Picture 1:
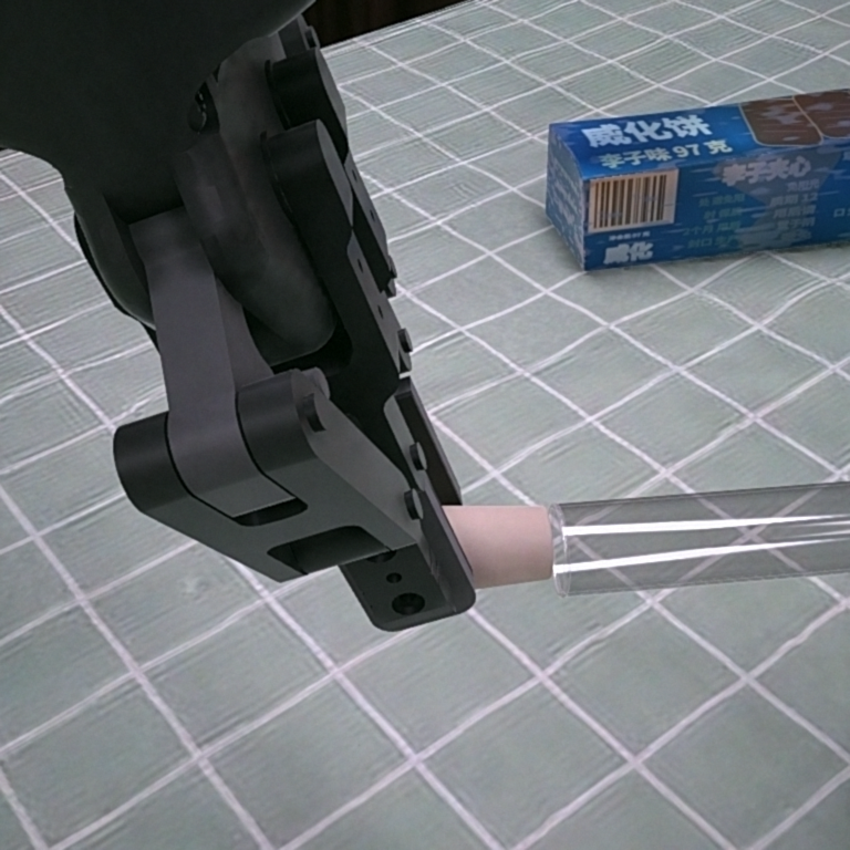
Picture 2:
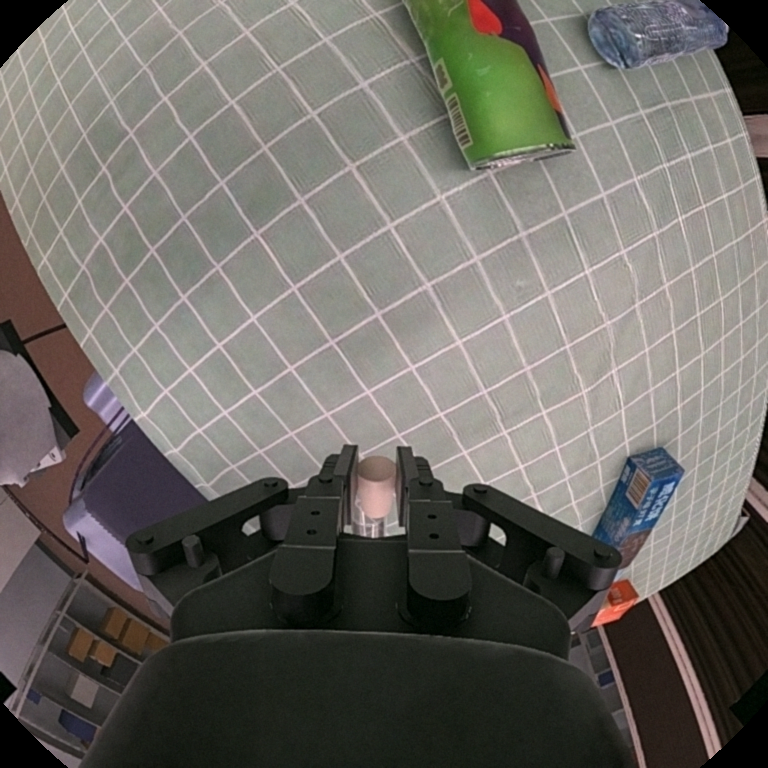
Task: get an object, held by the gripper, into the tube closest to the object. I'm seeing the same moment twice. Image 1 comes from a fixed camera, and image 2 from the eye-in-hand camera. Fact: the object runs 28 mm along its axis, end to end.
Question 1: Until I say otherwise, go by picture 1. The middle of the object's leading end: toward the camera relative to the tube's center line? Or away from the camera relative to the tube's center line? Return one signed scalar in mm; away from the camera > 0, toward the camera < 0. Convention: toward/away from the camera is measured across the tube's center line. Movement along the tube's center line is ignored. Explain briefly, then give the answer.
Picture 1: leading end at (548, 542), tube at (555, 550)
Picture 2: leading end at (376, 507), tube at (367, 510)
Let g be the gap along the axis, d the offset away from picture 1's camera, and s the offset downward in picture 1
s ≈ -1.8 mm
In picture 1 it looks 1.4 mm out along the axis: 0.99 g + 0.16 d = 1.4
In picture 2 it looks 4.2 mm across the axis (right is positive): 0.73 d - 0.68 s = 4.2
Solving: g = 0.8 mm, d = 4.1 mm
So: 4.1
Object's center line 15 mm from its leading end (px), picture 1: (477, 547)
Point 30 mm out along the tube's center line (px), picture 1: (411, 562)
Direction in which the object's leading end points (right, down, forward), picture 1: [1.00, -0.06, 0.05]
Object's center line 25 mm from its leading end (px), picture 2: (376, 472)
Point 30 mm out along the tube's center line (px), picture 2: (366, 467)
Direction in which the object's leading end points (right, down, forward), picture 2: [-0.03, 0.88, 0.47]
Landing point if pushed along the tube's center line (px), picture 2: (376, 508)
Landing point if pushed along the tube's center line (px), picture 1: (551, 542)

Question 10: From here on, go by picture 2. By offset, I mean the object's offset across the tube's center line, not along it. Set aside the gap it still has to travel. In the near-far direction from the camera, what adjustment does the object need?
Move it nearer the camera.
